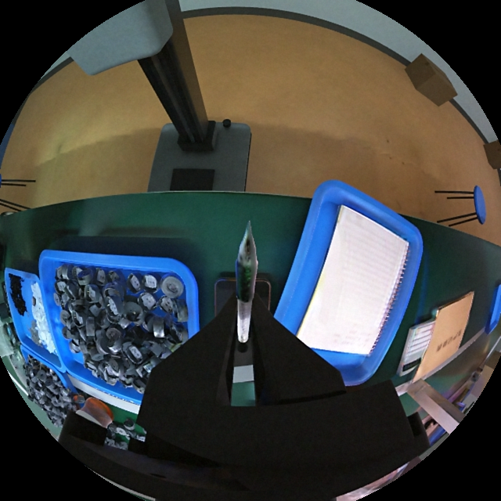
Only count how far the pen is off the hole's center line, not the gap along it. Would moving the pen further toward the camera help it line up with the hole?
Yes

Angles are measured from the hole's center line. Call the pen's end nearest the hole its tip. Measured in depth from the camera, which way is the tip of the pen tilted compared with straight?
Away from the camera
